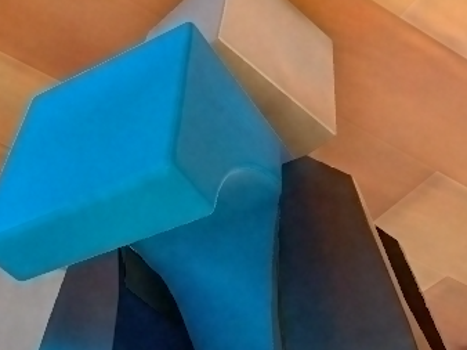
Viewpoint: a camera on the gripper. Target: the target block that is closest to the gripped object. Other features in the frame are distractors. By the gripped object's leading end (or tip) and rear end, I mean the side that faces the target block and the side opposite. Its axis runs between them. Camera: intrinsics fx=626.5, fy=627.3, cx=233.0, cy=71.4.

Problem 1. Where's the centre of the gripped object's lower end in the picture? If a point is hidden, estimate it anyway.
[214, 179]
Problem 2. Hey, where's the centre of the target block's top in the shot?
[223, 131]
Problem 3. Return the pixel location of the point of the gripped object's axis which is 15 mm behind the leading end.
[207, 253]
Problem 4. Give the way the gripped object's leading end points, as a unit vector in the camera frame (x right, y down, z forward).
[0.04, -0.62, 0.79]
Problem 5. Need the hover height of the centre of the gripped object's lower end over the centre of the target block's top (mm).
9
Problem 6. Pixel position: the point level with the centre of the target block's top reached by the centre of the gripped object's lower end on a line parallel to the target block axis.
[220, 142]
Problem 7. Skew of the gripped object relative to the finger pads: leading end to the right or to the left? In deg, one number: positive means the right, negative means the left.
0.2
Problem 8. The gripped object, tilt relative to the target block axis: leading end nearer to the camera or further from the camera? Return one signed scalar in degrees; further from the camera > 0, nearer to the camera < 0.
-0.2
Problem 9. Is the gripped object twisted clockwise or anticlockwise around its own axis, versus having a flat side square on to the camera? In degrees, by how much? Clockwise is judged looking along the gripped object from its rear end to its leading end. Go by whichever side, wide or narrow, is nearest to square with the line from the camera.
35.1° anticlockwise
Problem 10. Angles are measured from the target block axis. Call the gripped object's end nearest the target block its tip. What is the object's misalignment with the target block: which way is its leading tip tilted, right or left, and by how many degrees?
Left, 3.4 degrees
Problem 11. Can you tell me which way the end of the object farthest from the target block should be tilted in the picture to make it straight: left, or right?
Left
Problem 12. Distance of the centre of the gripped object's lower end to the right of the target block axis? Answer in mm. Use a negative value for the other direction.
0
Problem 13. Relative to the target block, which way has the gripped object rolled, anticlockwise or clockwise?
Clockwise
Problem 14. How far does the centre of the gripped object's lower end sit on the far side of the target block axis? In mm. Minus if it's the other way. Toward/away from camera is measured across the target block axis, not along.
3
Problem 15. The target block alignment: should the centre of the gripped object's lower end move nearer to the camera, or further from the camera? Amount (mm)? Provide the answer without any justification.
3 mm nearer
